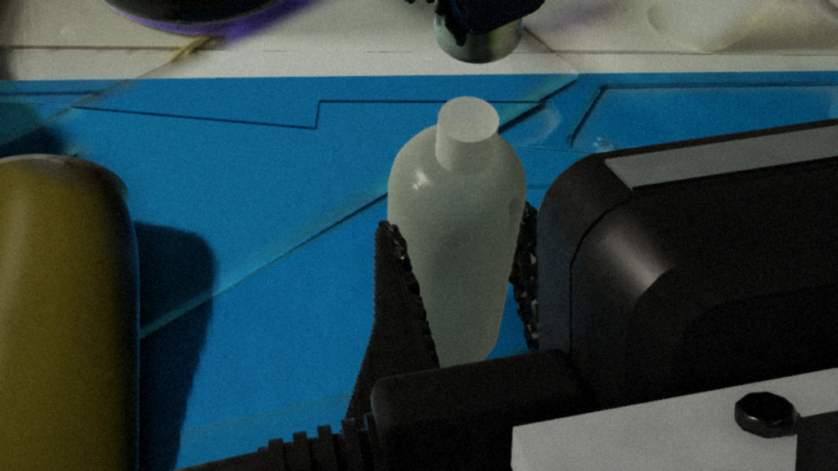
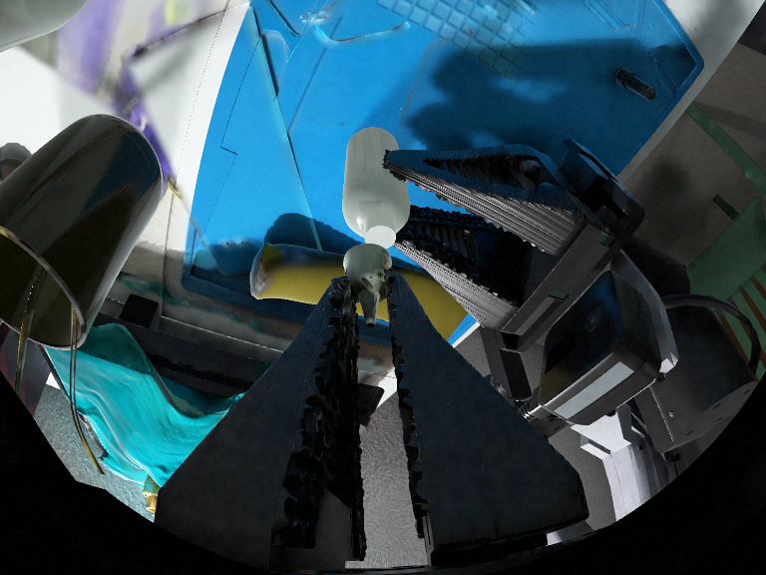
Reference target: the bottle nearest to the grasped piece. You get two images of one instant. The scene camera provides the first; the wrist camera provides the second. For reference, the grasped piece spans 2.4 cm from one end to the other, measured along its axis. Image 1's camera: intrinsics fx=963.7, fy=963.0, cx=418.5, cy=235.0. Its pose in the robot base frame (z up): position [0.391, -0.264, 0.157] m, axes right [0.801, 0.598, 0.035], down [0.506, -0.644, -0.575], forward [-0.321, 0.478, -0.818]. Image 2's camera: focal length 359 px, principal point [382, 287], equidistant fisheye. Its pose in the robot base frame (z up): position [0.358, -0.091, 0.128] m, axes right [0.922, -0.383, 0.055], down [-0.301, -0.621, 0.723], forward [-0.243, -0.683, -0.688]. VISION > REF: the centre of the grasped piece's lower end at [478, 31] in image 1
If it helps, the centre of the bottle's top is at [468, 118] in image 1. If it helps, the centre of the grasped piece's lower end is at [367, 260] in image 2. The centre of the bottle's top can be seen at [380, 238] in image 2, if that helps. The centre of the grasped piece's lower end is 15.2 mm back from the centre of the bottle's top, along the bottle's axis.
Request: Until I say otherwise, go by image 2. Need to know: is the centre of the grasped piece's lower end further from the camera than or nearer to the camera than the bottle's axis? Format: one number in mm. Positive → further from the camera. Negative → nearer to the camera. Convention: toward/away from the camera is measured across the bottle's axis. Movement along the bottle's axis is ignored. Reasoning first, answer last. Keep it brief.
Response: Image 2: leading end at [367, 260], bottle at [380, 238]
Image 1: leading end at [478, 31], bottle at [468, 118]
Let g be the gap along the axis, d the offset away from image 2's camera, and s the offset to the right in image 2
s ≈ -4.6 mm
In image 2 it looks 6.5 mm out along the axis: 0.62 g + 0.78 d + 0.02 s = 6.5
In image 1 it looks 14.6 mm out along the axis: 0.67 g - 0.46 d - 0.58 s = 14.6
Solving: g = 15.3 mm, d = -3.7 mm
Final answer: -3.7
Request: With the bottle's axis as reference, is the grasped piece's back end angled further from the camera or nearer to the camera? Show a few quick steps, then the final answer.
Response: If it were straight, the grasped piece would be seen about 42° from end-on
It's seen about 46° from end-on
Its back end leans 46 - 42 = 4° further from the camera, so its leading end points nearer to the camera
Final answer: further
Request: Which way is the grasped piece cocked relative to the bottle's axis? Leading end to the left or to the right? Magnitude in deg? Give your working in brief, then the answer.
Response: Leading end at [367, 260]
20 mm back along its center line: [369, 313]
If it were straight, that would be at [369, 310]
The difference has a component of 0.0 px to the left
At about 3.68 px/mm, that's 0.0 / 3.68 = 0.0 mm
Its back end leans asin(0.0 / 20) = 0° that way
Final answer: 0°
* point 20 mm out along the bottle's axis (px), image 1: [478, 34]
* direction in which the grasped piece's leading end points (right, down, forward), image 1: [0.03, 0.54, 0.84]
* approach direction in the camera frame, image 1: [-0.03, 0.57, 0.82]
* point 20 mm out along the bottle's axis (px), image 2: [383, 278]
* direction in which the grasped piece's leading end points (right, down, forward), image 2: [-0.06, -0.77, 0.63]
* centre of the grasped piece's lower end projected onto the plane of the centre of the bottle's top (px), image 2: [366, 230]
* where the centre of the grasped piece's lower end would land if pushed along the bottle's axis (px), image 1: [471, 94]
